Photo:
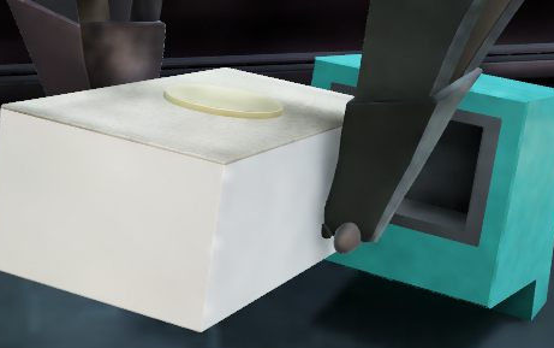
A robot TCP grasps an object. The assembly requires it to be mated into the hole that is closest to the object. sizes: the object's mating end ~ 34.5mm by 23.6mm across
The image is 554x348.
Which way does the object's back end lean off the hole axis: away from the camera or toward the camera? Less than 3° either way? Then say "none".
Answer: Toward
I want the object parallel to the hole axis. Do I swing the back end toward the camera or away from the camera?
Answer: Away
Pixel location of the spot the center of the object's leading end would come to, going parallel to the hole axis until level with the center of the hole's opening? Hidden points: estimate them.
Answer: (420, 122)
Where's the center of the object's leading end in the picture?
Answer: (298, 147)
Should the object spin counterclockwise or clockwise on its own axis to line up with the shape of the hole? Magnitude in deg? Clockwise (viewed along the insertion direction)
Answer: Counterclockwise, 1°
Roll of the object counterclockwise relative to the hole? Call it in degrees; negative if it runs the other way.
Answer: -1
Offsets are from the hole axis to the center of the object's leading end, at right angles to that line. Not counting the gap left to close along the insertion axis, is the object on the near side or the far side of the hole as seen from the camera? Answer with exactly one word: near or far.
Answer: near
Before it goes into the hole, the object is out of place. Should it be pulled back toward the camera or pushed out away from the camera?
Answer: Pushed out
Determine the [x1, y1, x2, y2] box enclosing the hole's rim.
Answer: [329, 96, 483, 231]
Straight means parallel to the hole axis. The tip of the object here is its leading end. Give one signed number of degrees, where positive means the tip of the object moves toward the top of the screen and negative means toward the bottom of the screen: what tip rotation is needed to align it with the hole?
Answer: -3
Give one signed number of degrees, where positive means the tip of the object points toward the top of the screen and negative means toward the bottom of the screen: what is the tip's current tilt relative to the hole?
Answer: 3
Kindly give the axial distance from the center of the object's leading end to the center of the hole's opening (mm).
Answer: 58.6 mm
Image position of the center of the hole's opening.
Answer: (403, 162)
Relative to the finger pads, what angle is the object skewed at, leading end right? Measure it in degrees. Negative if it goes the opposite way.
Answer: 0
